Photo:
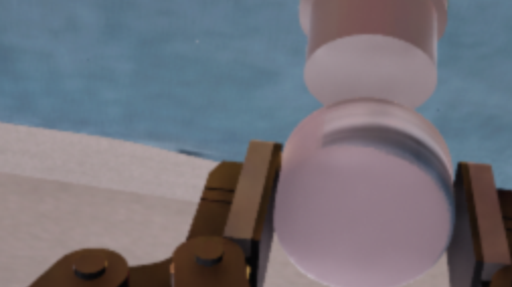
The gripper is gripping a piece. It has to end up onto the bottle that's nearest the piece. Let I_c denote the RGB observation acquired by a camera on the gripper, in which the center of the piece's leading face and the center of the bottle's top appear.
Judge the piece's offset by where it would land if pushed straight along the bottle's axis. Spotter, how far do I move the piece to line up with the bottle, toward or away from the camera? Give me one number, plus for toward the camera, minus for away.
+8.2 mm
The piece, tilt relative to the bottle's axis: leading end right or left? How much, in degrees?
0 degrees
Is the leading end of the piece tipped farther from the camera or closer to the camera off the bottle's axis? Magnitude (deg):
farther, 24 degrees
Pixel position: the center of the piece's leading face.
[366, 171]
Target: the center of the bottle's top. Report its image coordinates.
[370, 79]
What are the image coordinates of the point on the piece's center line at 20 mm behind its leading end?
[363, 223]
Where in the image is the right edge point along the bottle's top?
[437, 82]
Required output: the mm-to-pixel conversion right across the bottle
4.2
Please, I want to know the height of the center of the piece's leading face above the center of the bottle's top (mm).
20.6 mm
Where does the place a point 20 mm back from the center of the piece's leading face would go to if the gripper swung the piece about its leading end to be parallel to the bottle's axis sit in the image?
[362, 249]
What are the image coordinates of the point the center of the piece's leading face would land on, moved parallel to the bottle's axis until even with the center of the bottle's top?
[370, 100]
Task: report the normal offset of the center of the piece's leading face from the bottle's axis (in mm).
8.2 mm
